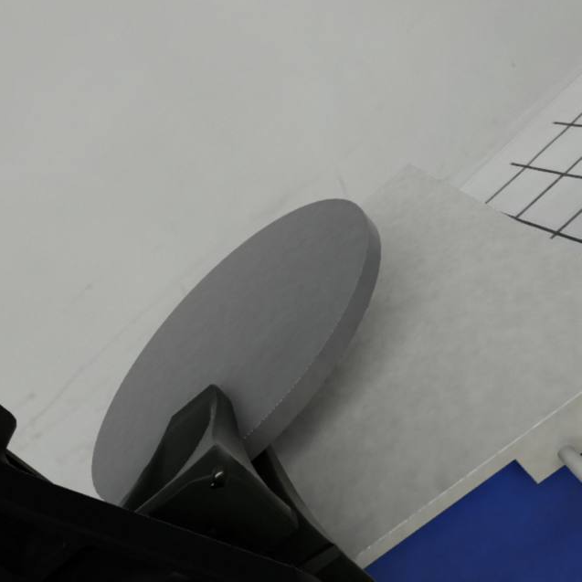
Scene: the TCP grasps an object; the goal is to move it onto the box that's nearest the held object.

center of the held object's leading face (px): [232, 340]
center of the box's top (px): [336, 340]
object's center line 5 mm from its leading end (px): [223, 333]
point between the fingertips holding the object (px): [207, 418]
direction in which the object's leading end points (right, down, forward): [0.69, 0.68, 0.24]
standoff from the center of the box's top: 38.3 mm
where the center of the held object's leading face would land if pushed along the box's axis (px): [290, 395]
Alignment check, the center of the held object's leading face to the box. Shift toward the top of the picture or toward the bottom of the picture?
up
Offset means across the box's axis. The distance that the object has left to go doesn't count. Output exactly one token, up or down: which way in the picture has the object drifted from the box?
down
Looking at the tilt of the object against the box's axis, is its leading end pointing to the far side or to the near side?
near side
